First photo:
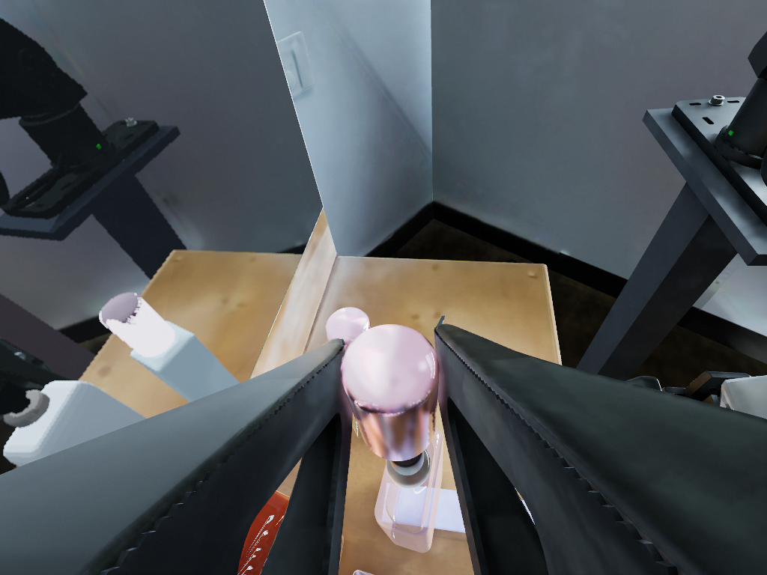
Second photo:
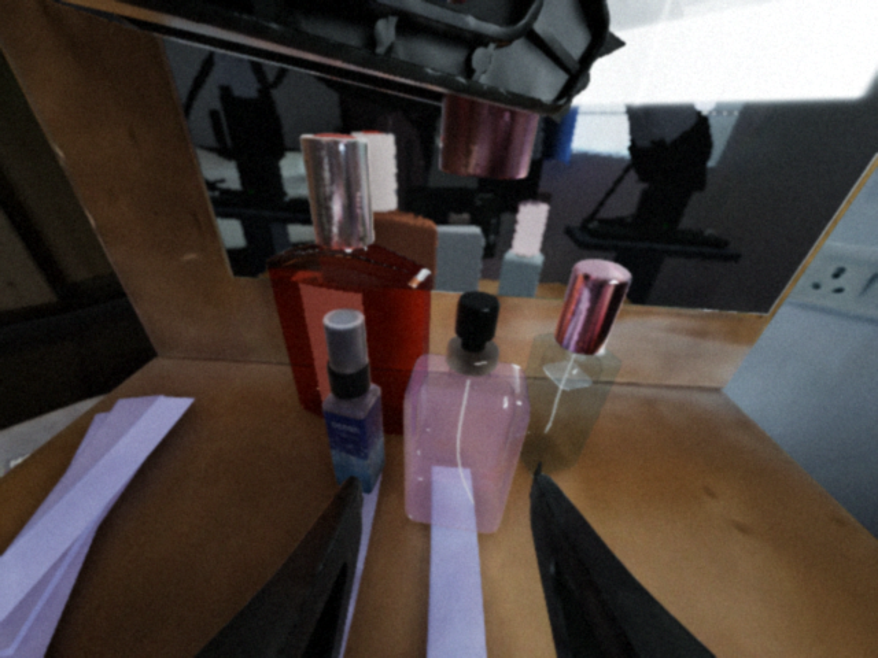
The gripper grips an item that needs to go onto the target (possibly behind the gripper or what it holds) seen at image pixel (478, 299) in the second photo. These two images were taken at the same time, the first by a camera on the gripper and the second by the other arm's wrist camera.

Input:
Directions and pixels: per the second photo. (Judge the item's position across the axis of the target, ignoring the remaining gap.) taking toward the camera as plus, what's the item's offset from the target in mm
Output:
+0.9 mm
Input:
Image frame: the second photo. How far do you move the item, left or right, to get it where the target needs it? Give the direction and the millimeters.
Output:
2.9 mm right
